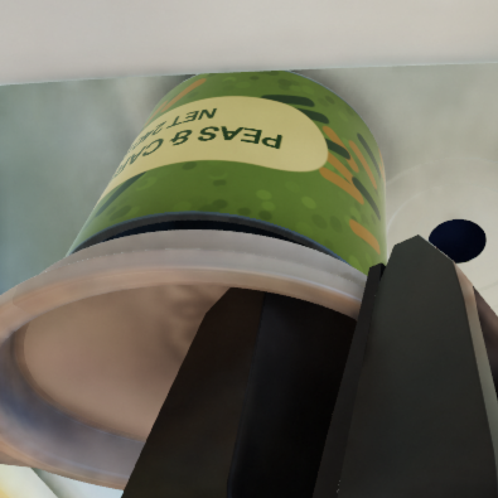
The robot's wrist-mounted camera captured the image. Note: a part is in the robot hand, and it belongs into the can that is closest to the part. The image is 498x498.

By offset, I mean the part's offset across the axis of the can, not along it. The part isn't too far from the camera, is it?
No, it isn't.
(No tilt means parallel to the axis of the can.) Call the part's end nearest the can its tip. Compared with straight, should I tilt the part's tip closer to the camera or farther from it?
Farther from the camera.
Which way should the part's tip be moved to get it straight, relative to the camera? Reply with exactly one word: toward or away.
away
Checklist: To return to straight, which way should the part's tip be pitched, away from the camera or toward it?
The tip should be pitched 4° away from the camera.
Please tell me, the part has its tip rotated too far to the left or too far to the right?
Too far to the left.
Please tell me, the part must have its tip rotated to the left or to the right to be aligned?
To the right.
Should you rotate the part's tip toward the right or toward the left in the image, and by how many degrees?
Toward the right, 5°
